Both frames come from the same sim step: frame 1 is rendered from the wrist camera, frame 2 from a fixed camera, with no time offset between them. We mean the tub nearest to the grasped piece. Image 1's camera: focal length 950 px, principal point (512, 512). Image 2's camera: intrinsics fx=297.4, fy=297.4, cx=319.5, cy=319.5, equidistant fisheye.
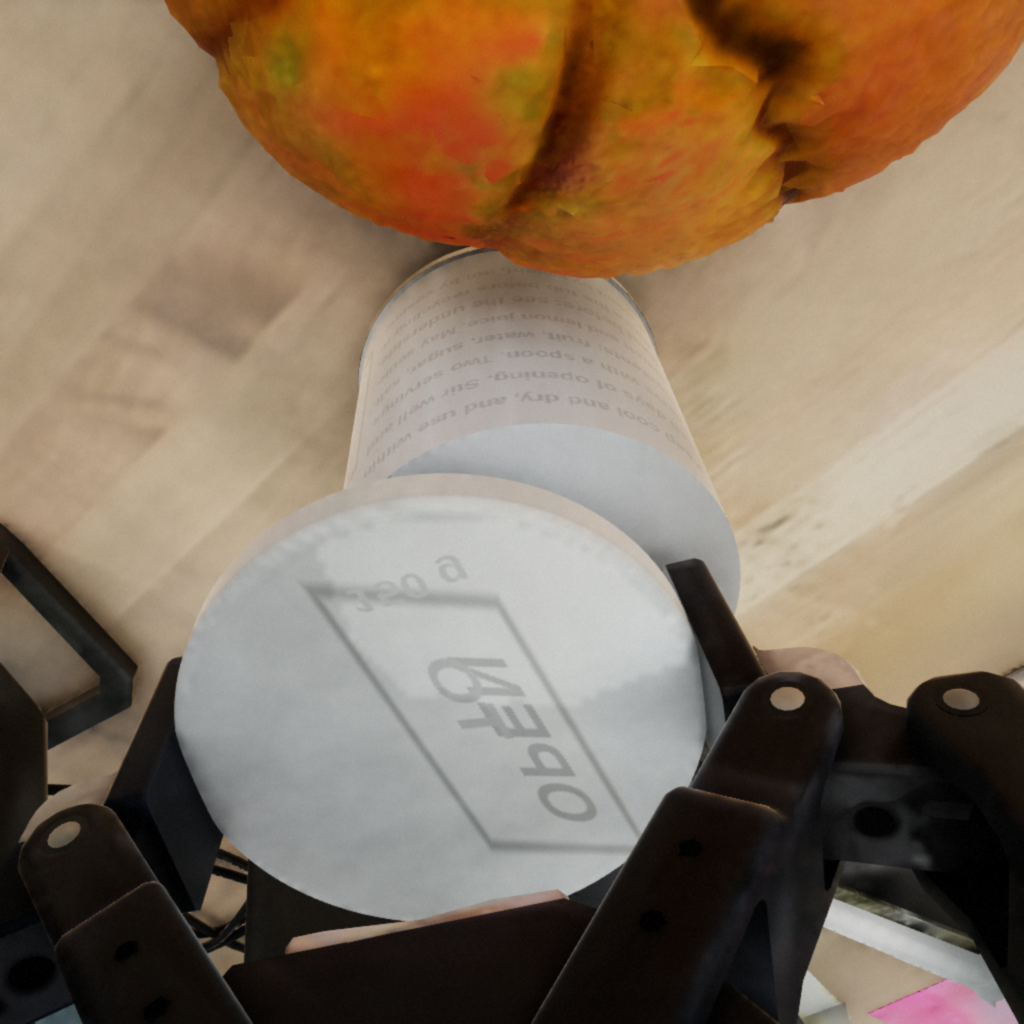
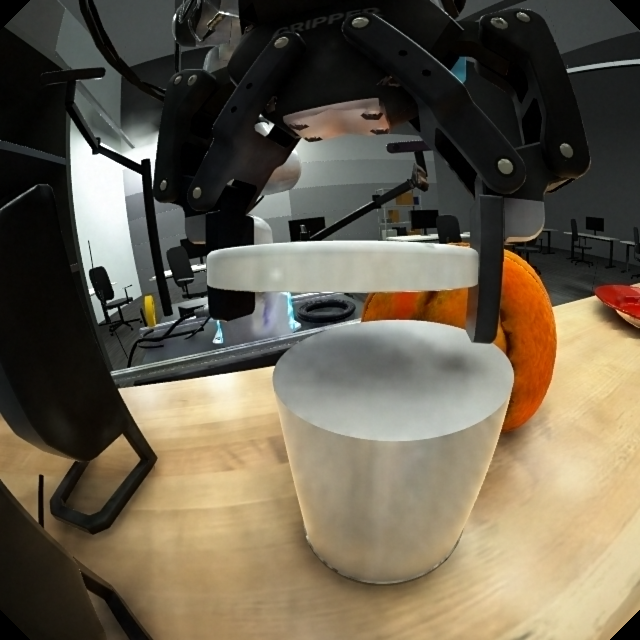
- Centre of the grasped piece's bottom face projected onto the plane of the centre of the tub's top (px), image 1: (446, 602)
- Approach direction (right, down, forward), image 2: [0.10, 0.94, 0.32]
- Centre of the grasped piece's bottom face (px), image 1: (445, 702)

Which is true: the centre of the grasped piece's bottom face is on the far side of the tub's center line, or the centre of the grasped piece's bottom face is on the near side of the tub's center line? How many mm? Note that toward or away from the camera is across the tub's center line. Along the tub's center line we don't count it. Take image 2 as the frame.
Far side, 7 mm
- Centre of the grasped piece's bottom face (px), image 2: (342, 277)
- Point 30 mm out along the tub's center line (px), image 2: (391, 260)
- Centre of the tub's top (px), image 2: (393, 359)
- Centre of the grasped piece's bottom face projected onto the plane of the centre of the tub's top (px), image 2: (347, 351)
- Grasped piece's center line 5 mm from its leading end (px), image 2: (342, 260)
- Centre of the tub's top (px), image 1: (536, 603)
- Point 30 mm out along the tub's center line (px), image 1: (549, 728)
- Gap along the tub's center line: 25 mm

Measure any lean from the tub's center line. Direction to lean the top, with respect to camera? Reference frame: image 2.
Toward the camera.

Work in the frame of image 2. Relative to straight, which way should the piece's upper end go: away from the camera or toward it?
Its upper end should go toward the camera.

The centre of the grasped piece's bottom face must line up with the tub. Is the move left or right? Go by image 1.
Right

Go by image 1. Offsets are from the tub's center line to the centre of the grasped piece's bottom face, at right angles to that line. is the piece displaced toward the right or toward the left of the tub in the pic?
toward the left
